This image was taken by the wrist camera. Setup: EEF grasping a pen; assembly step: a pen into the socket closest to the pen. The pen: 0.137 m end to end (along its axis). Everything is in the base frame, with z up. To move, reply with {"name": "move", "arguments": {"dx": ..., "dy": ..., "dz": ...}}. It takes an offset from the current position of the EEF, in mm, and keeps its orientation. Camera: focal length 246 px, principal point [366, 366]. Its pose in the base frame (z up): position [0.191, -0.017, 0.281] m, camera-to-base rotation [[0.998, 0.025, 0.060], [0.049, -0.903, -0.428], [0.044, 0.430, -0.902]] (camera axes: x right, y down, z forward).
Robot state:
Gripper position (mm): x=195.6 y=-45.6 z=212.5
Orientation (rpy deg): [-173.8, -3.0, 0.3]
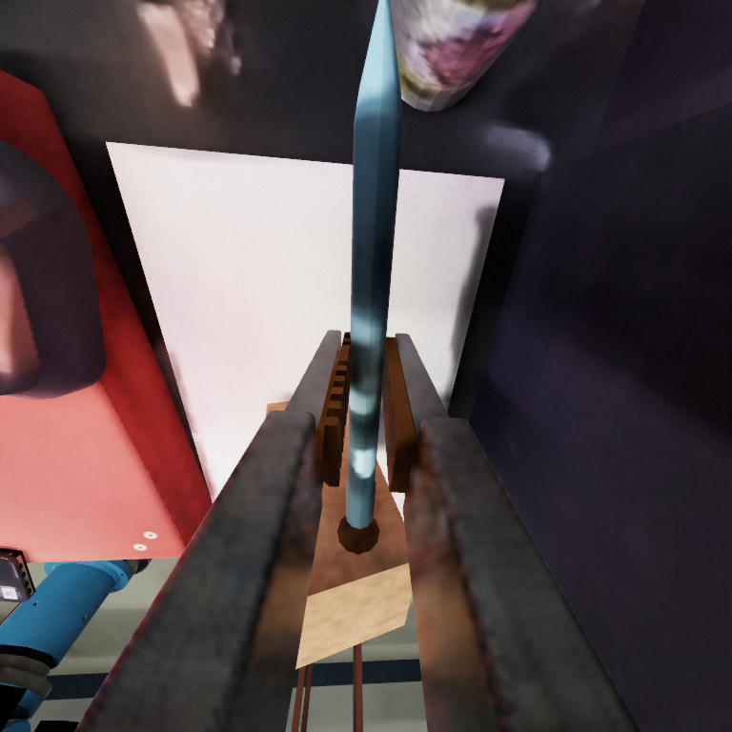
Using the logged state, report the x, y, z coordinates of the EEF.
x=195.6 y=-45.6 z=212.5
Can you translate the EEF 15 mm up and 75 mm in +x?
{"name": "move", "arguments": {"dx": 75.0, "dy": 0.0, "dz": 15.0}}
